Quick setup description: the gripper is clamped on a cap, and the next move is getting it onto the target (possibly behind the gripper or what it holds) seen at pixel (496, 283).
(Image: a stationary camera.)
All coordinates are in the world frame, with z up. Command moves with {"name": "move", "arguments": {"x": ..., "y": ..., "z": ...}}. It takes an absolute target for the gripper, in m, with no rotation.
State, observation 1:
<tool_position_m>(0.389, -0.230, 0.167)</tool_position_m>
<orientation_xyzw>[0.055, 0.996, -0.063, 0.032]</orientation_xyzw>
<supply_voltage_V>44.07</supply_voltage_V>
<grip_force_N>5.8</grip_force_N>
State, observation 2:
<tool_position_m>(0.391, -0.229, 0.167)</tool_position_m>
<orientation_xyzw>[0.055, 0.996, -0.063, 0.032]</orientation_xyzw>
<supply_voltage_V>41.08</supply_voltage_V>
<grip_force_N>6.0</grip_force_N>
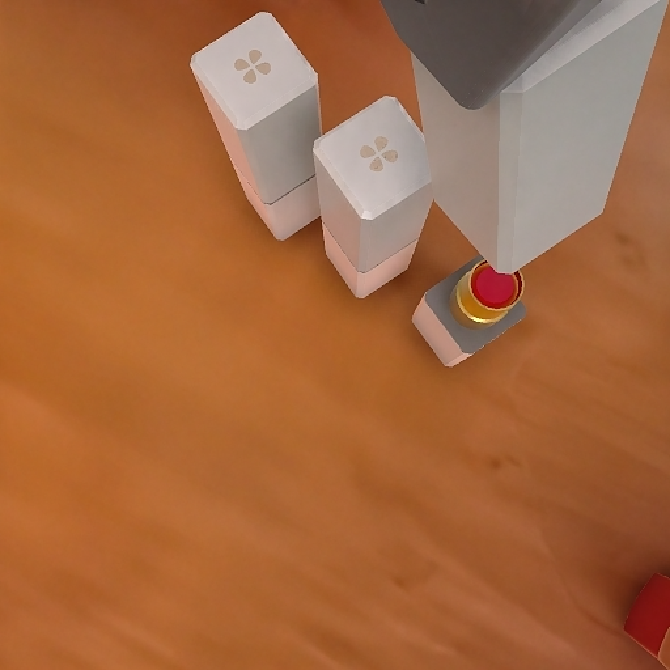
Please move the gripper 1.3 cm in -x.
{"name": "move", "arguments": {"x": 0.378, "y": -0.229, "z": 0.167}}
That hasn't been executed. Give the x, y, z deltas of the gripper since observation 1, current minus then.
(0.002, 0.001, 0.000)
